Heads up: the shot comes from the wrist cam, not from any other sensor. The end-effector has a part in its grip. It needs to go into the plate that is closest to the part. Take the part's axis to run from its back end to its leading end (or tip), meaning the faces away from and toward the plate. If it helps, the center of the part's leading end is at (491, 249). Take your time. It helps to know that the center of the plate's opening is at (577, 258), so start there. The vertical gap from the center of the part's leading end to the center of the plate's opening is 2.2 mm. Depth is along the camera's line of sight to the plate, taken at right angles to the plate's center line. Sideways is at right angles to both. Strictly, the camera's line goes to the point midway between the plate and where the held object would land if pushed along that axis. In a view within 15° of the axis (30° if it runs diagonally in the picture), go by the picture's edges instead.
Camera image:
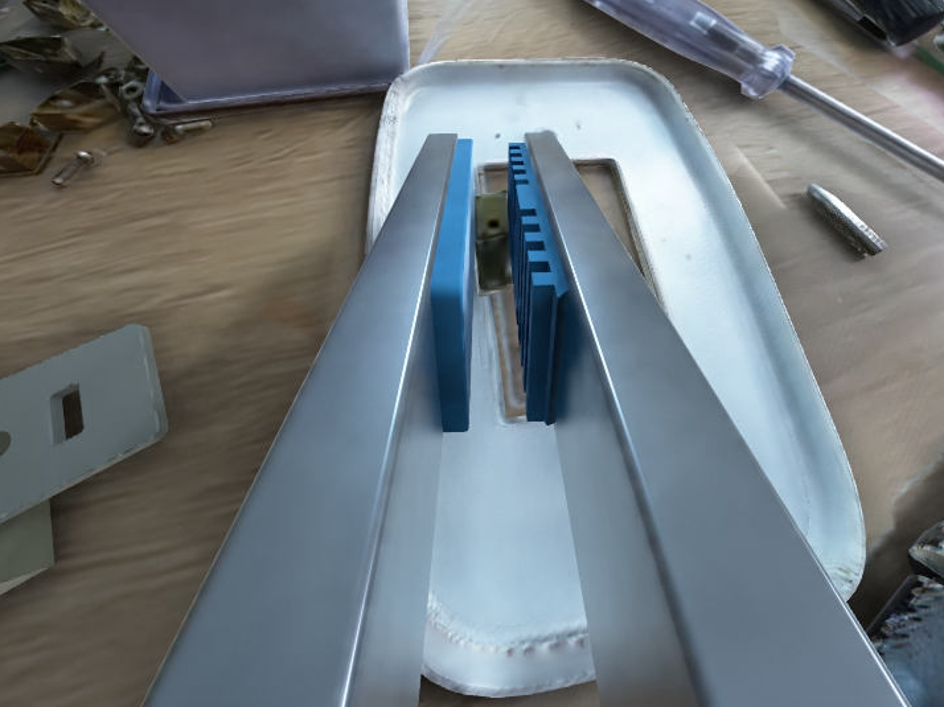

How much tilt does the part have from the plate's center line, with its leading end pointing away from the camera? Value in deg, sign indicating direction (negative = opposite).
2
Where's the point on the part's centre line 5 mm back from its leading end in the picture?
(493, 240)
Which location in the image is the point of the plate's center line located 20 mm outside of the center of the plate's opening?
(607, 218)
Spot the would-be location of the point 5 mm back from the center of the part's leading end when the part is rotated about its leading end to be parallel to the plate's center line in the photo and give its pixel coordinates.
(493, 239)
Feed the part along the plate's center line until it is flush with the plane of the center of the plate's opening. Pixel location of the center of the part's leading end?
(490, 252)
